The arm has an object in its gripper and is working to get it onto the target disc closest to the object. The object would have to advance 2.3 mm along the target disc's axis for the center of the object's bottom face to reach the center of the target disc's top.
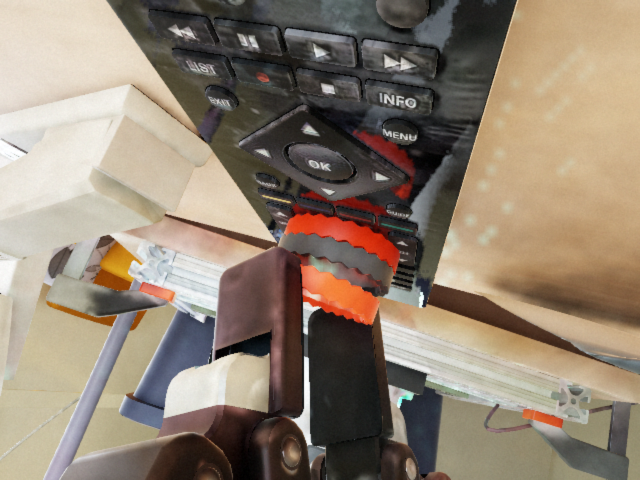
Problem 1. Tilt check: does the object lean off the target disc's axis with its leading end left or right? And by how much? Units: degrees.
Right, 4.0°
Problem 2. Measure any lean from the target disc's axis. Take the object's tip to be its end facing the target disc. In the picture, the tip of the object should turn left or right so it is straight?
left
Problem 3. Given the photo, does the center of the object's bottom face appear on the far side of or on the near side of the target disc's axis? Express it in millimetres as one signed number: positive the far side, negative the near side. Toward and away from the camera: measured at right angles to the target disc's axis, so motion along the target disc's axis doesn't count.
-5.0
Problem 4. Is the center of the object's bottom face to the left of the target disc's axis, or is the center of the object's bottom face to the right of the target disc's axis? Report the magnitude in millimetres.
Left, 2.0 mm
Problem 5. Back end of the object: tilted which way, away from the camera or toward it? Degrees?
Away from the camera, 4.1°
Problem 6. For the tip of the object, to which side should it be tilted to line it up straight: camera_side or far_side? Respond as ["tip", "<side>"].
["tip", "far_side"]
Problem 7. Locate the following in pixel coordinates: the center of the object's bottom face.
(321, 279)
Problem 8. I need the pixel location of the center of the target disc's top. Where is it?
(330, 277)
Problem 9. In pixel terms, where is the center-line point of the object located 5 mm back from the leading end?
(314, 296)
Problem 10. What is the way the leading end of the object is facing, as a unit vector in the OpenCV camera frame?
[0.37, -0.91, 0.21]
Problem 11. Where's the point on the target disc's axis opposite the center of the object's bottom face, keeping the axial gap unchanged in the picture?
(327, 284)
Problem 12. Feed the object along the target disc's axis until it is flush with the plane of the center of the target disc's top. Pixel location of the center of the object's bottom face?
(324, 270)
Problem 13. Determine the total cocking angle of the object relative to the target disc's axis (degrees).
5.7°
